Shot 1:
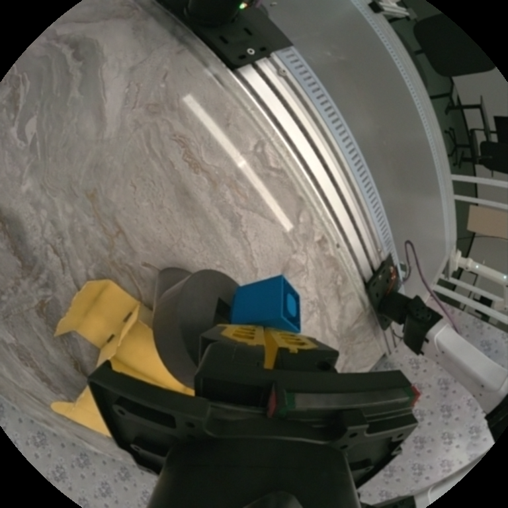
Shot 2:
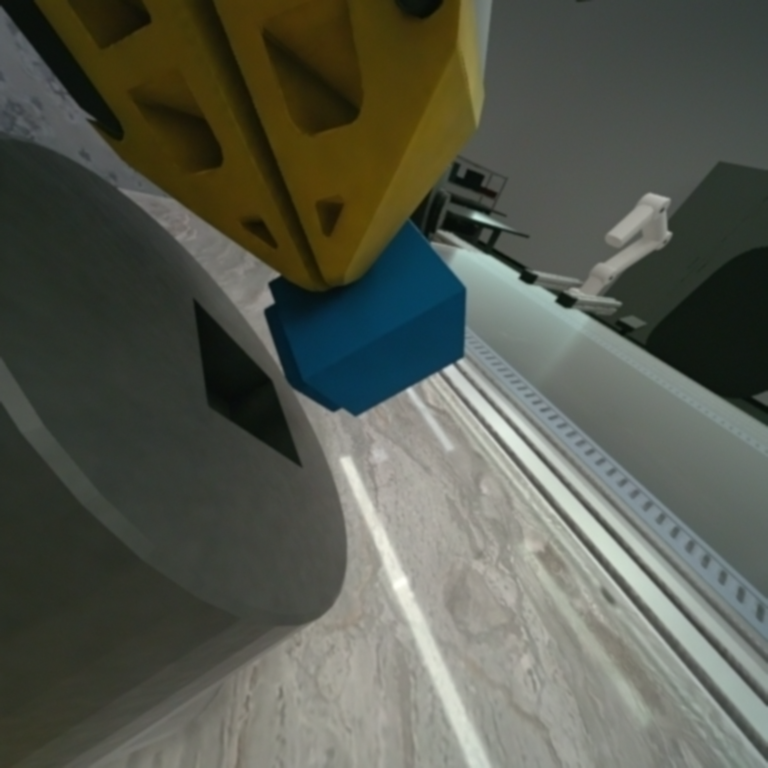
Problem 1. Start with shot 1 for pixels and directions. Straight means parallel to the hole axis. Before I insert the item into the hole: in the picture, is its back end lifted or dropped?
Dropped

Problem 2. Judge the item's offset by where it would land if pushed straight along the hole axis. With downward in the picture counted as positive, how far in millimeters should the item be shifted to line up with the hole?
+5.0 mm

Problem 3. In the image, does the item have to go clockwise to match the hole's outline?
Yes.
